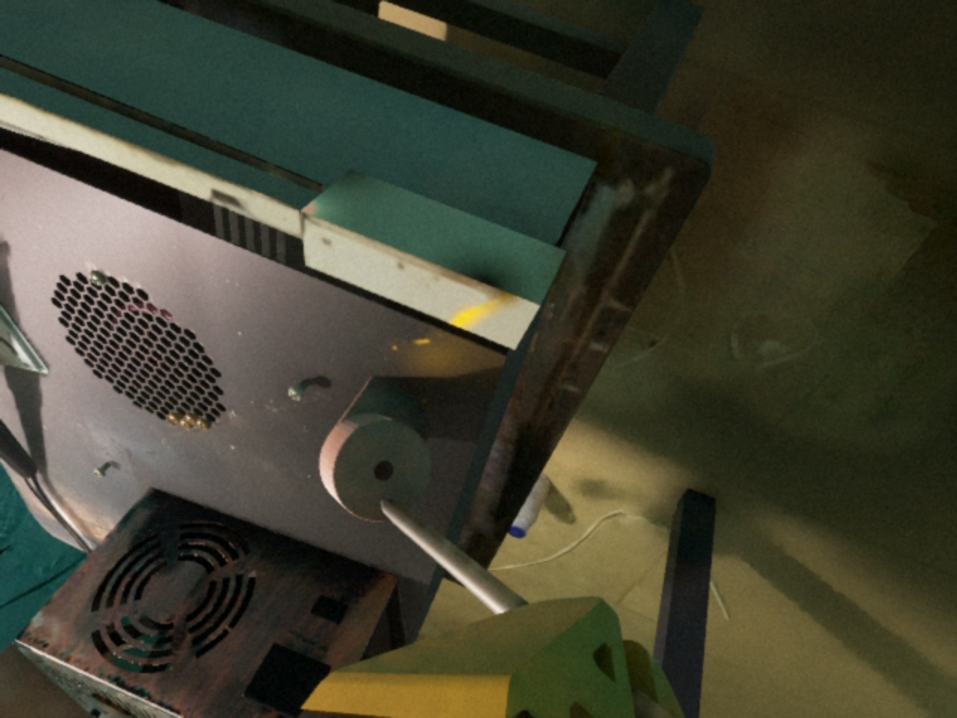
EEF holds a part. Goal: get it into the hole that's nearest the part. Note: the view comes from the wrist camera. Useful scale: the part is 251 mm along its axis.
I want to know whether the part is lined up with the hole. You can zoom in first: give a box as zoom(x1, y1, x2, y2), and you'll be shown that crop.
zoom(320, 420, 470, 570)
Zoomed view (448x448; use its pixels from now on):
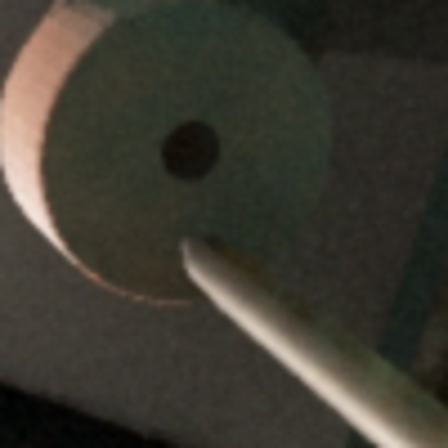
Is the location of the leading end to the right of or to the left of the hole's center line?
Left
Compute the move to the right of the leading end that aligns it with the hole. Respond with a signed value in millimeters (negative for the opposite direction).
1
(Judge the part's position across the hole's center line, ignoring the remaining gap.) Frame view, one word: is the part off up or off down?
down
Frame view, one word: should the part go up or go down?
up
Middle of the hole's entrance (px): [191, 151]
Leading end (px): [188, 242]
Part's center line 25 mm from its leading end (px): [279, 318]
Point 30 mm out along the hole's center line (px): [300, 220]
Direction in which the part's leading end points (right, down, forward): [-0.44, -0.05, 0.89]
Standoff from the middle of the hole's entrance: 2 mm
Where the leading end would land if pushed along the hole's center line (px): [182, 238]
